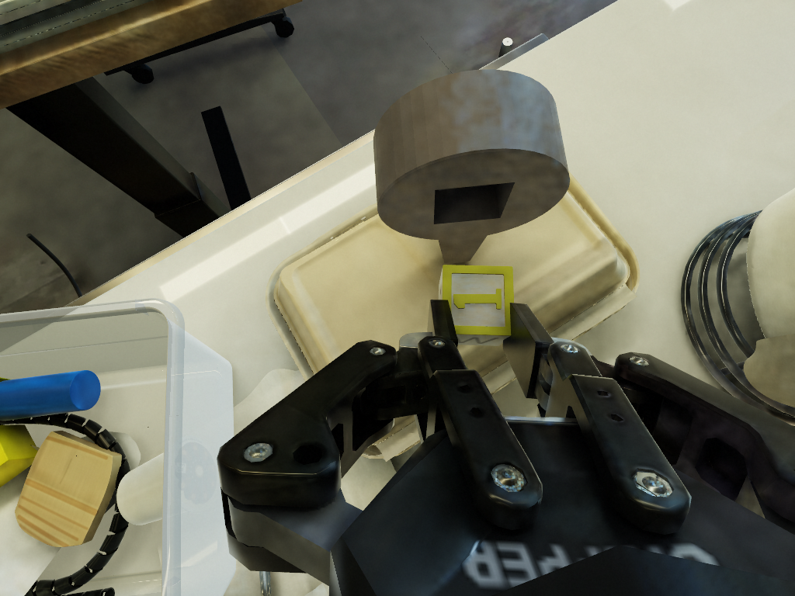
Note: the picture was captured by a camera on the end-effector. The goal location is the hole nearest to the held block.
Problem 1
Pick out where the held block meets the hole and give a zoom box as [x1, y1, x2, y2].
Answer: [360, 120, 620, 380]
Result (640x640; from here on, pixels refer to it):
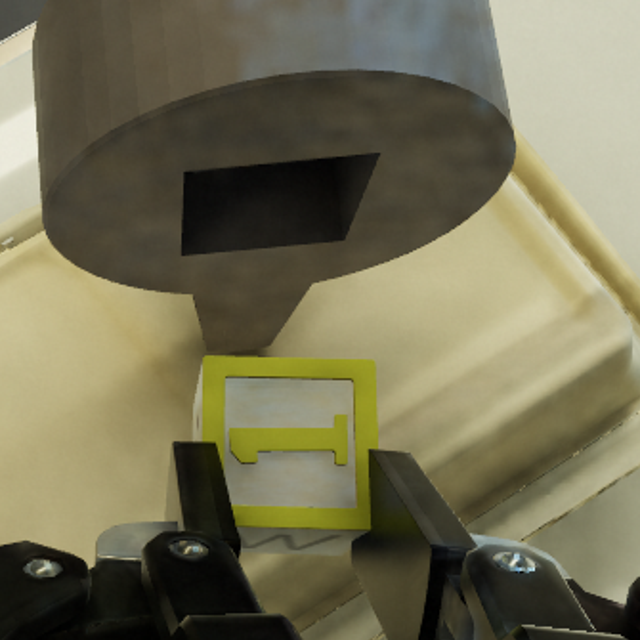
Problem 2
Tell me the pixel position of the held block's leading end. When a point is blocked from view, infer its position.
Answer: (276, 384)
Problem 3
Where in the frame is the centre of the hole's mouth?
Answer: (271, 209)
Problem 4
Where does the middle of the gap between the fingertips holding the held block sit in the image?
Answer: (281, 502)
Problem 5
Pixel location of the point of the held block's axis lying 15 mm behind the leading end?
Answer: (277, 464)
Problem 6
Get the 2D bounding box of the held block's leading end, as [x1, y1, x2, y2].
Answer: [192, 355, 375, 409]
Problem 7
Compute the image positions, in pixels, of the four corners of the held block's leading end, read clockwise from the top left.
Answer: (203, 355), (375, 359), (339, 409), (192, 406)
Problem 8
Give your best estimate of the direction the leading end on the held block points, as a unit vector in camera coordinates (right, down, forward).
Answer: [0.04, -0.97, 0.25]
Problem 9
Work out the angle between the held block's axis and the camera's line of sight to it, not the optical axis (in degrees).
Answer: 73
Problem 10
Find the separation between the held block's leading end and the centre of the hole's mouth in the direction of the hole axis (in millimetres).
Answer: 28.5
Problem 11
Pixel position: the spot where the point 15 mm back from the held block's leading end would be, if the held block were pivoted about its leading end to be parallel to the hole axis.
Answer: (285, 464)
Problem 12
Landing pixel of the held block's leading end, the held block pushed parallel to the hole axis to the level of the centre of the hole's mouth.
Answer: (259, 241)
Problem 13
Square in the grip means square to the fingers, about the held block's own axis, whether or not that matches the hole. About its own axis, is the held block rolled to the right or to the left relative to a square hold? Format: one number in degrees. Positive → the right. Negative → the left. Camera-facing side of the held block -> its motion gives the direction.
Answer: -3
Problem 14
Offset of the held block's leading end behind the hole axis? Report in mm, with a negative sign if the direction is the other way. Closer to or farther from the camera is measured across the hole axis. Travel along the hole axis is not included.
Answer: 13.1
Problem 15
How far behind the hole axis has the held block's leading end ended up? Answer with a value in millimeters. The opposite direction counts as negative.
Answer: 13.1
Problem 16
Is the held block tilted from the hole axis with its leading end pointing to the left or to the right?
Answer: Right
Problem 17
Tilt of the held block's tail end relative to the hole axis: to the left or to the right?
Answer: Left
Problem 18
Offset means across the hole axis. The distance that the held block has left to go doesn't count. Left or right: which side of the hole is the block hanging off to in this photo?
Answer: left
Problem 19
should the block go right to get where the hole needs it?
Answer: yes
